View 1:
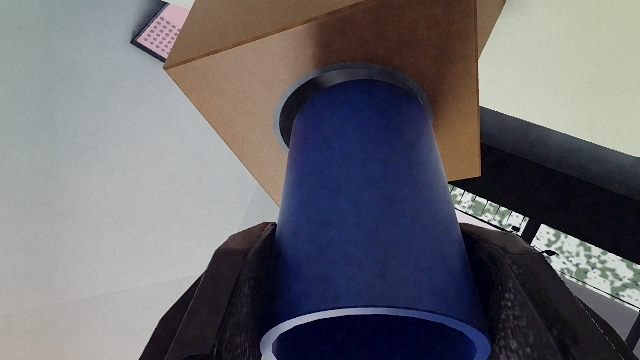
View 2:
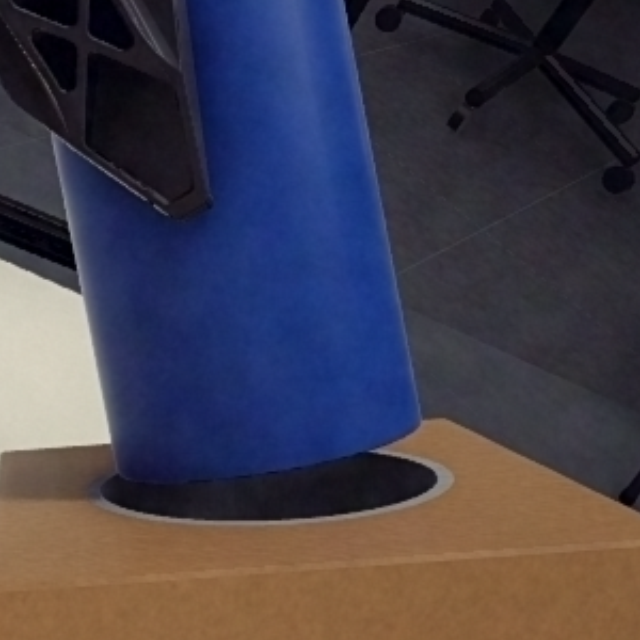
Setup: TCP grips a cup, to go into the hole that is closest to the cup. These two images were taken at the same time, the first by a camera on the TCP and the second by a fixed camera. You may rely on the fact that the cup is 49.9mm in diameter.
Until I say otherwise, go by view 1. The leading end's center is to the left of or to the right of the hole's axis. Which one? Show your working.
Leading end at [360, 140], hole at [351, 129]
Gap along the axis ≈ 5.1 mm
Pushed straight in, it lands at [360, 129]
Its miss has a component of 8.6 px to the right
Scale that way ≈ 2.71 px/mm
Offset = 8.6 / 2.71 = 3.2 mm
=> Right
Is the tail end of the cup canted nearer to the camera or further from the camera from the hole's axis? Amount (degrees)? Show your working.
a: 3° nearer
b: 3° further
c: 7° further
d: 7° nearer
If it were straight, the cup would be seen about 47° from end-on
It's seen about 40° from end-on
Its tail end leans 47 - 40 = 7° nearer to the camera, so its leading end points further from the camera
=> d
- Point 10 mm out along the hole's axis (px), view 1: [351, 150]
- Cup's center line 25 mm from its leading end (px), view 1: [363, 191]
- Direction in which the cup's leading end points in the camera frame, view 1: [0.04, -0.72, 0.69]
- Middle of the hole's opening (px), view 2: [264, 480]
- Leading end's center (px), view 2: [265, 445]
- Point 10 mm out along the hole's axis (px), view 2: [260, 419]
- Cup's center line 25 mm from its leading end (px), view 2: [237, 297]
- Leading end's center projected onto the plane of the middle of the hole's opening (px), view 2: [267, 475]
